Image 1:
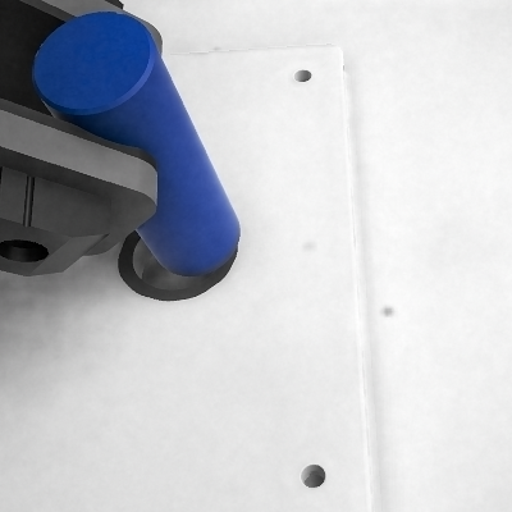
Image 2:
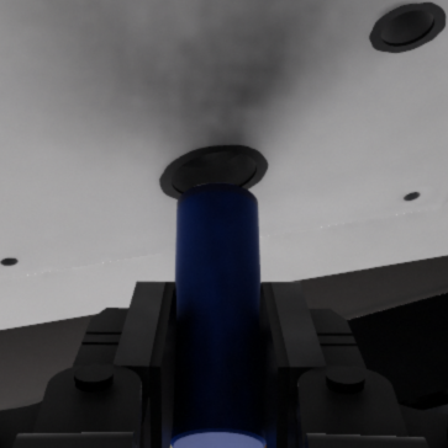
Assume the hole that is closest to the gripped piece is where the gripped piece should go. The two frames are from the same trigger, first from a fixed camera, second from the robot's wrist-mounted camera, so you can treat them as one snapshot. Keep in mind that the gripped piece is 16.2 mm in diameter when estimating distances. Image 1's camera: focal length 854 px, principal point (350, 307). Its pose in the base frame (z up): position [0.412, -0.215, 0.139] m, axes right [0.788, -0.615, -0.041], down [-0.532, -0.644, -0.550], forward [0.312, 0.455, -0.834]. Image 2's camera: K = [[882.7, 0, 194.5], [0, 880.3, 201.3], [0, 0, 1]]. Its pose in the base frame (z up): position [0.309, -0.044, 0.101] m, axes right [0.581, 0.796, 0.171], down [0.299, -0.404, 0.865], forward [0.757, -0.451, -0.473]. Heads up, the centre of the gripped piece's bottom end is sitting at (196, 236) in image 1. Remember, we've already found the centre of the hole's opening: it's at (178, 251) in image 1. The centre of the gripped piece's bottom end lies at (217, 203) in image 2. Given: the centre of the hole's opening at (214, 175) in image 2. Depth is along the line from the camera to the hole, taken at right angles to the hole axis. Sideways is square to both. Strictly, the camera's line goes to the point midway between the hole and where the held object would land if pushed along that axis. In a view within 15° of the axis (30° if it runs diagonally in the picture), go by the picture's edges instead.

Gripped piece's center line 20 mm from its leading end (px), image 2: (217, 293)
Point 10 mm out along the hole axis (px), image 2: (223, 219)
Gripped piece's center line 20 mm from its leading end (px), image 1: (162, 178)
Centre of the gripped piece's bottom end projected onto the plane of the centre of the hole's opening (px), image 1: (201, 250)
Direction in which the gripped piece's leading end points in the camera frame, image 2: [0.01, -0.84, 0.54]

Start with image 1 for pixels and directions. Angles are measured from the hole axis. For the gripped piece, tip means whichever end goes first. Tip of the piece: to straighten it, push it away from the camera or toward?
Toward
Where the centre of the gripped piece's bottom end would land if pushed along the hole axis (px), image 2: (213, 185)

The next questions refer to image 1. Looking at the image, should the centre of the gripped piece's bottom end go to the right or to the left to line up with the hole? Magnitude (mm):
Left, 4.0 mm

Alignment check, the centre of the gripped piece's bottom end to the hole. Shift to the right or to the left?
Left
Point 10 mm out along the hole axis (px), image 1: (166, 216)

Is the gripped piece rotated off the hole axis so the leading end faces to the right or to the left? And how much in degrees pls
Right, 7°

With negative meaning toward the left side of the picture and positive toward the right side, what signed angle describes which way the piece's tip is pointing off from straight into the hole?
+7°

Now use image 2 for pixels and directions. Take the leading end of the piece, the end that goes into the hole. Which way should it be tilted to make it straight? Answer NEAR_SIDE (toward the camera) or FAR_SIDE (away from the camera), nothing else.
NEAR_SIDE

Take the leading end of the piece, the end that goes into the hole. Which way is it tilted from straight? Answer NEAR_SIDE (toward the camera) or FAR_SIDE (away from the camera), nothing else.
FAR_SIDE
